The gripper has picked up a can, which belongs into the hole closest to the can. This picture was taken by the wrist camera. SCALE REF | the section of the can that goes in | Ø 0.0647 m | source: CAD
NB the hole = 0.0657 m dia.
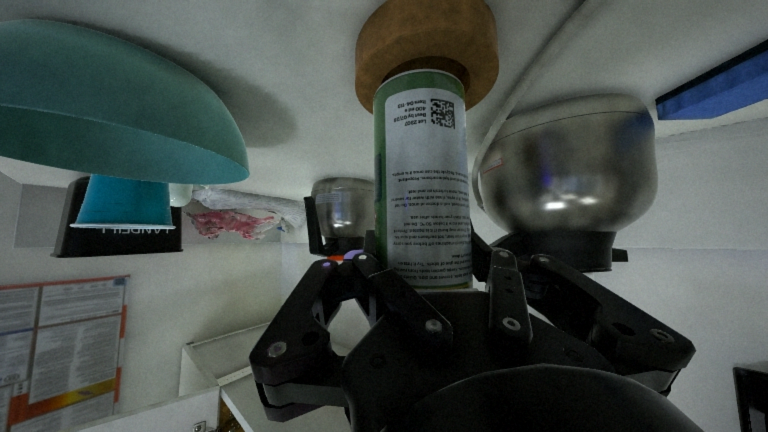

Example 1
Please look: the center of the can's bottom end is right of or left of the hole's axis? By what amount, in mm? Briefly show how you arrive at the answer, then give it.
Leading end at (417, 99), hole at (423, 91)
Gap along the axis ≈ 7.6 mm
Pushed straight in, it lands at (417, 89)
Its miss has a component of 6.1 px left
Scale that way ≈ 1.38 px/mm
Offset = 6.1 / 1.38 = 4.4 mm
Answer: Left, 4.4 mm
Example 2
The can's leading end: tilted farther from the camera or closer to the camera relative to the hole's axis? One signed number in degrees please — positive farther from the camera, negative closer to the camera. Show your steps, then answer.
If it were straight, the can would be seen about 57° from end-on
It's seen about 58° from end-on
Its rear end leans 58 - 57 = 1° farther from the camera, so its leading end points closer to the camera
Answer: -1
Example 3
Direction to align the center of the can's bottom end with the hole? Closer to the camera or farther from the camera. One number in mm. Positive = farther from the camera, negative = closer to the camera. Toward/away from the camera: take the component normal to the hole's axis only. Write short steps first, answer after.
Leading end at (417, 99), hole at (423, 91)
Gap along the axis ≈ 7.6 mm
Pushed straight in, it lands at (417, 89)
Its miss has a component of 2.9 px closer to the camera
Scale that way ≈ 0.87 px/mm
Offset = 2.9 / 0.87 = 3.3 mm
Answer: 3.3
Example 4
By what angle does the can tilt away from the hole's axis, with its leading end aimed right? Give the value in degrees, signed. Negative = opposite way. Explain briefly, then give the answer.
Leading end at (417, 99)
50 mm back along its center line: (419, 166)
If it were straight, that would be at (418, 165)
The difference has a component of 0.1 px right
At about 1.42 px/mm, that's 0.1 / 1.42 = 0.1 mm
Its rear end leans asin(0.1 / 50) = 0° that way
Answer: 0
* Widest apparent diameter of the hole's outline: 92 px
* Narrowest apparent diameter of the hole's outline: 58 px
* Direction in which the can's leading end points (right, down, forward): [-0.01, -1.00, 0.08]
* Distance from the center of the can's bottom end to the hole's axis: 5.5 mm
